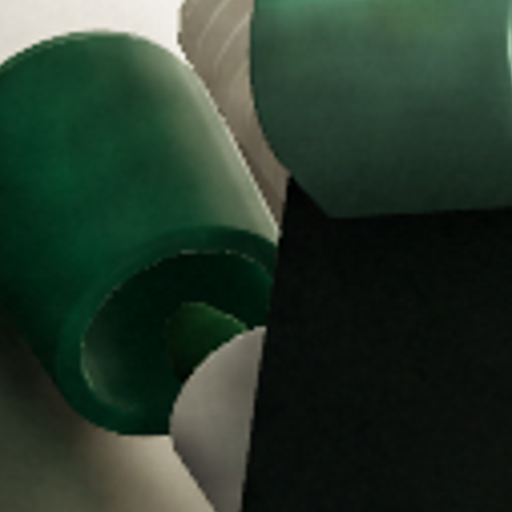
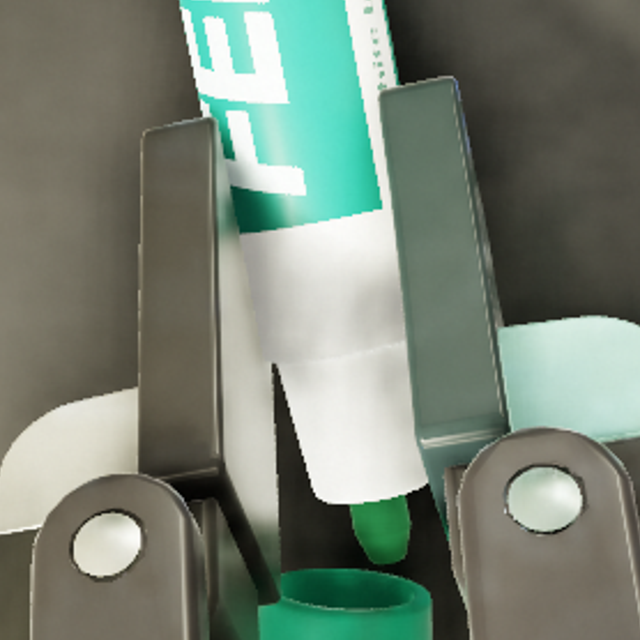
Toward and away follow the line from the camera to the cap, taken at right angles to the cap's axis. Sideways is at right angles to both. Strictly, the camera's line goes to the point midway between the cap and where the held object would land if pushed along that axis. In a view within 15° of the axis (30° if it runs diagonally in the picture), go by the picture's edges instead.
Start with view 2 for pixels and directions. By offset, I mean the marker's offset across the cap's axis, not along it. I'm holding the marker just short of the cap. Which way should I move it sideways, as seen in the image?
Left.
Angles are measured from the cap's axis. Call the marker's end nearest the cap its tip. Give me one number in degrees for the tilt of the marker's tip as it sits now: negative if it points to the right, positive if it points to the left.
-14°
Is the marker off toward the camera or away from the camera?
toward the camera
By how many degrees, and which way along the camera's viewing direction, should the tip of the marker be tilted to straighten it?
3° toward the camera
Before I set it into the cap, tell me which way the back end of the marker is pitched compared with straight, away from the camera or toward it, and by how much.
Toward the camera by 3°
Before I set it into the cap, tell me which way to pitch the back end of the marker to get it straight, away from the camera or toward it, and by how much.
Away from the camera by 3°
